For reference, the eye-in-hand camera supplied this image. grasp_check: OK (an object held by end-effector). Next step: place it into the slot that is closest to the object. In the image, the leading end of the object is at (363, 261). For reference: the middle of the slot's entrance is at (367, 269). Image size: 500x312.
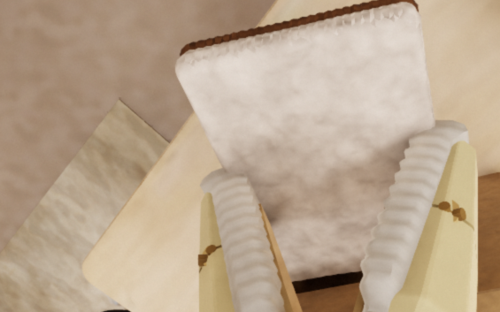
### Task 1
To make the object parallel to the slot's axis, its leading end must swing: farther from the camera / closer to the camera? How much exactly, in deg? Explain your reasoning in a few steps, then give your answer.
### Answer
If it were straight, the object would be seen about 61° from end-on
It's seen about 41° from end-on
Its tail end leans 61 - 41 = 20° closer to the camera, so its leading end points farther from the camera
=> closer, 20 deg
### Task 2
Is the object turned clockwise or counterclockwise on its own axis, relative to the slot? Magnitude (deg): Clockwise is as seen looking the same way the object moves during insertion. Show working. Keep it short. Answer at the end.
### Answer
Across its leading end, its midline runs from (284, 273) to (447, 247)
Matched to the slot, that would run from (284, 272) to (448, 249)
So it's rolled about 2° counterclockwise
=> counterclockwise, 2 deg
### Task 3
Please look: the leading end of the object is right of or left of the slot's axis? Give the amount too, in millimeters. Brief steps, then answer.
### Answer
Leading end at (363, 261), slot at (367, 269)
Gap along the axis ≈ 4.3 mm
Pushed straight in, it lands at (366, 269)
Its miss has a component of 0.7 px left
Scale that way ≈ 2.42 px/mm
Offset = 0.7 / 2.42 = 0.3 mm
=> left, 0.3 mm
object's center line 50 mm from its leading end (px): (335, 172)
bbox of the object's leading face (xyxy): [283, 235, 450, 286]
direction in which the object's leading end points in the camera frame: [0.24, 0.68, 0.69]
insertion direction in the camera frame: [0.29, 0.87, 0.39]
